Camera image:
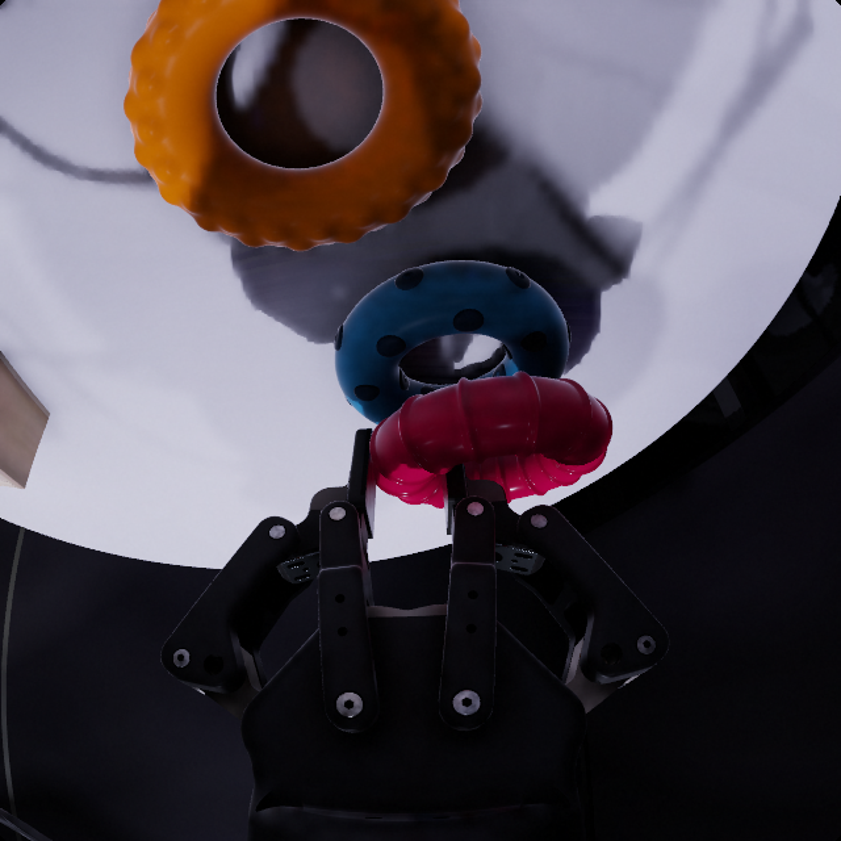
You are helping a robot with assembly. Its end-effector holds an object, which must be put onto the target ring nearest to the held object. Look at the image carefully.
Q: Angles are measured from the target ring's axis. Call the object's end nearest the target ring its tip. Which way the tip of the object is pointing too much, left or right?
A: It points too much to the right.

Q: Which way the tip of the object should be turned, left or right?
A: It should be turned to the left.

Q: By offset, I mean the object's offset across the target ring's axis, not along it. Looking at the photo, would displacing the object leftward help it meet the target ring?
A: Yes

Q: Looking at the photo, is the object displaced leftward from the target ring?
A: No

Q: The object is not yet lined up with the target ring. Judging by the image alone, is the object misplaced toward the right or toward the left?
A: Toward the right

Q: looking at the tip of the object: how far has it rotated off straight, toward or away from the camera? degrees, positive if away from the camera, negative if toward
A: -8°

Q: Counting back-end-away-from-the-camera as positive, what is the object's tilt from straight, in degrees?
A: 8 degrees

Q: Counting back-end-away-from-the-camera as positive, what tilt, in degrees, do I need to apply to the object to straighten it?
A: -8 degrees

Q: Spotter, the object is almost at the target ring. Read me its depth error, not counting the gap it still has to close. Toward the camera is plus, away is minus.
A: -13 mm
